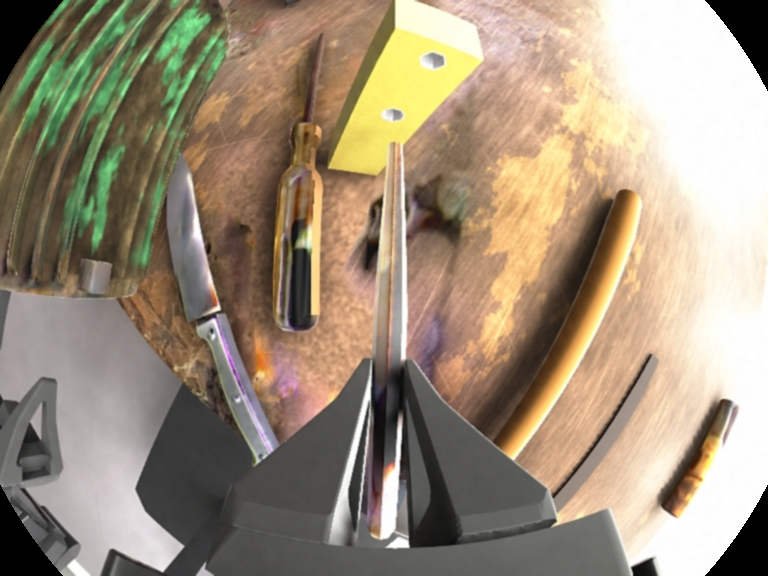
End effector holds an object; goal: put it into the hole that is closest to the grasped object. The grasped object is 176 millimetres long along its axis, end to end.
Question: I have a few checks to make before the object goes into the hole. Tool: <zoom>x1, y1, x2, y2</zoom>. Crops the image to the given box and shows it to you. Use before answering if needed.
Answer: <zoom>330, 70, 490, 230</zoom>
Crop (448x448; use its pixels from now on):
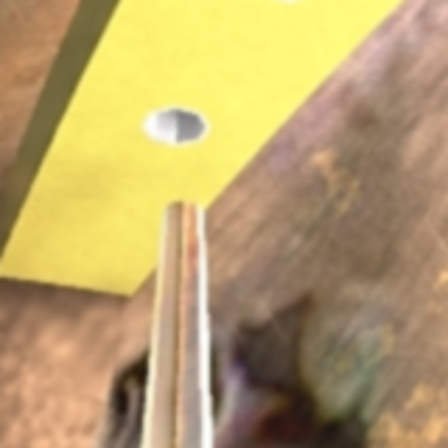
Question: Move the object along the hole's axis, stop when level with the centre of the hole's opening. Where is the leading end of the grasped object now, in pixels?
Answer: (185, 117)
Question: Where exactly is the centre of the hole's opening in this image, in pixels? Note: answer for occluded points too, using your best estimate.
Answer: (175, 126)
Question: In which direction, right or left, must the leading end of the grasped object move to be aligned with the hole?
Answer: Left
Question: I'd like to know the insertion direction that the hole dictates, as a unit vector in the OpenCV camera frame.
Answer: [0.03, -1.00, 0.06]
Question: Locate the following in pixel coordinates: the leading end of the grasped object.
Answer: (183, 210)
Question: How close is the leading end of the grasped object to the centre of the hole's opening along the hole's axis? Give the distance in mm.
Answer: 18.2 mm
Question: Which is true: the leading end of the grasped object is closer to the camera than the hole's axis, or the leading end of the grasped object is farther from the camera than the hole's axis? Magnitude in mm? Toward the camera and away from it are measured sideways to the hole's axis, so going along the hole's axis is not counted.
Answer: Closer, 2.5 mm
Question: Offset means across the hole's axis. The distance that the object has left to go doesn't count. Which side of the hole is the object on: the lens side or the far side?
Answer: the lens side
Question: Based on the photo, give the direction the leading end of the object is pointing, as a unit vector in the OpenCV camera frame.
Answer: [0.04, -1.00, 0.05]
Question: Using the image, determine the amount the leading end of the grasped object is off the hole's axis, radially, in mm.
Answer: 2.9 mm
